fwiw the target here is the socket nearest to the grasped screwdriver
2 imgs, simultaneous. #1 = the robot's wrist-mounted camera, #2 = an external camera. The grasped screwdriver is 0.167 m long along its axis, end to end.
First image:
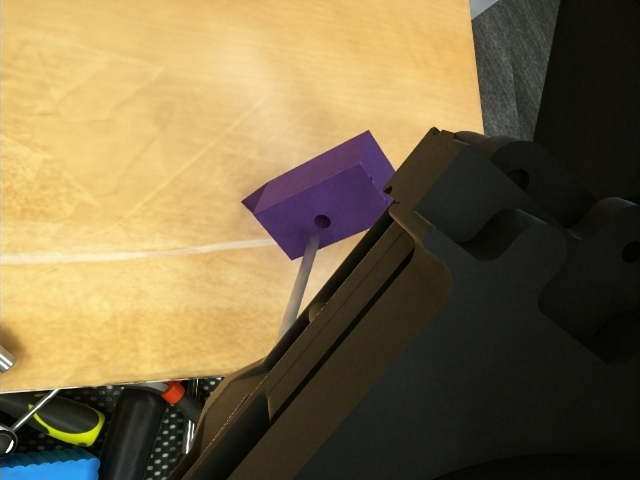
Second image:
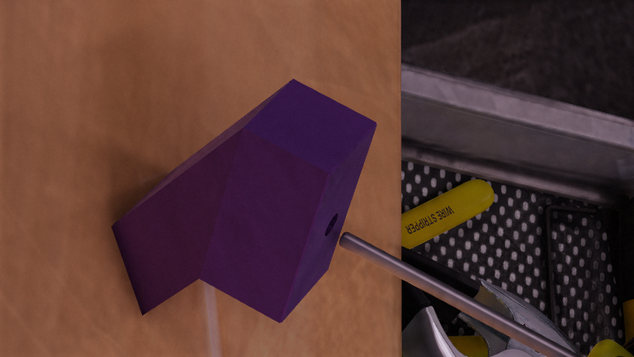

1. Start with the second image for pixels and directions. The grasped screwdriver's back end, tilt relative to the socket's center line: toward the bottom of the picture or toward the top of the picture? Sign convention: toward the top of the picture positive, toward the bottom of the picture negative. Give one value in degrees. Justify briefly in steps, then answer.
Leading end at (341, 237)
50 mm back along its center line: (494, 318)
If it were straight, that would be at (494, 320)
The difference has a component of 1.5 px toward the top of the picture
At about 3.55 px/mm, that's 1.5 / 3.55 = 0.4 mm
Its back end leans asin(0.4 / 50) = 0° that way
=> 0

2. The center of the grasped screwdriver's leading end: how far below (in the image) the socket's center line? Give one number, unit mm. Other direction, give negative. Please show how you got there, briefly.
Leading end at (341, 237), socket at (331, 224)
Gap along the axis ≈ 3.0 mm
Pushed straight in, it lands at (332, 232)
Its miss has a component of 6.5 px toward the bottom of the picture
Scale that way ≈ 3.5 px/mm
Offset = 6.5 / 3.5 = 1.9 mm
=> 1.9

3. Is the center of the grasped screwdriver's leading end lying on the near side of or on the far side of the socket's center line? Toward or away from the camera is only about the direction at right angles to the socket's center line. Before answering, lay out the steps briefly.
The second image: leading end at (341, 237), socket at (331, 224)
The first image: leading end at (315, 236), socket at (322, 221)
Let g be the gap along the axis, d the offset away from the second image's camera, and s the offset downward in the second image
s ≈ 1.8 mm
In the second image it looks 4.3 mm out along the axis: 0.98 g + 0.2 d = 4.3
In the first image it looks 7.2 mm out along the axis: 0.62 g + 0.78 d + 0.11 s = 7.2
Solving: g = 3.1 mm, d = 6.6 mm
=> far side

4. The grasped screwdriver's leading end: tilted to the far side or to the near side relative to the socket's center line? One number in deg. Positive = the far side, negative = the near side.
1
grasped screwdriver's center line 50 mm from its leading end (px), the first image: (290, 318)
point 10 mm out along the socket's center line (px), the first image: (318, 235)
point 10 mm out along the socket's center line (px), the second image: (361, 241)
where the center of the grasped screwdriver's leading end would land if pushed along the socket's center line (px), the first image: (317, 232)

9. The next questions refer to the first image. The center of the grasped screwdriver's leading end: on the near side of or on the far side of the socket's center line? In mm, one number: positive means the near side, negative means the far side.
-6.8

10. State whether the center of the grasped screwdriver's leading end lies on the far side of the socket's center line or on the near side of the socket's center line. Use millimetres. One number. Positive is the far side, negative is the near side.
6.8

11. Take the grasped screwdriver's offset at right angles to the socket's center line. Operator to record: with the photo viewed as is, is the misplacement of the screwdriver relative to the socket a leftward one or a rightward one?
Leftward

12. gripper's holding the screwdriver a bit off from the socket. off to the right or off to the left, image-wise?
to the left
